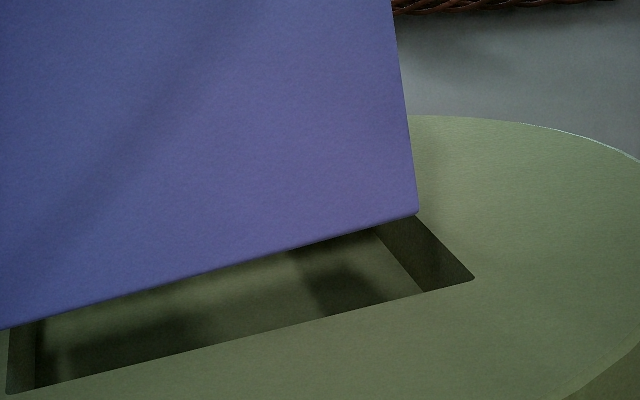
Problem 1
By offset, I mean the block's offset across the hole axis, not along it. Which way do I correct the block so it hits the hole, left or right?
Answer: right

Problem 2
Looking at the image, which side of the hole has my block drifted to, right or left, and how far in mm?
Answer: Left, 5.5 mm

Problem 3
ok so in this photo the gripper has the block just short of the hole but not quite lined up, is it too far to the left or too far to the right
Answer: too far to the left

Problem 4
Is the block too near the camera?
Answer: Yes

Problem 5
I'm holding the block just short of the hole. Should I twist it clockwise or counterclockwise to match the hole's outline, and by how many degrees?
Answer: Clockwise, 7 degrees.

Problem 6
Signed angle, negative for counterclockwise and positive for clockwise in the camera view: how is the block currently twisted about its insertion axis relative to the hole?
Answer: -7°

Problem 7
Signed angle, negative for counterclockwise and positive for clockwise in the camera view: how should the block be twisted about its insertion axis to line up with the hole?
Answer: 7°
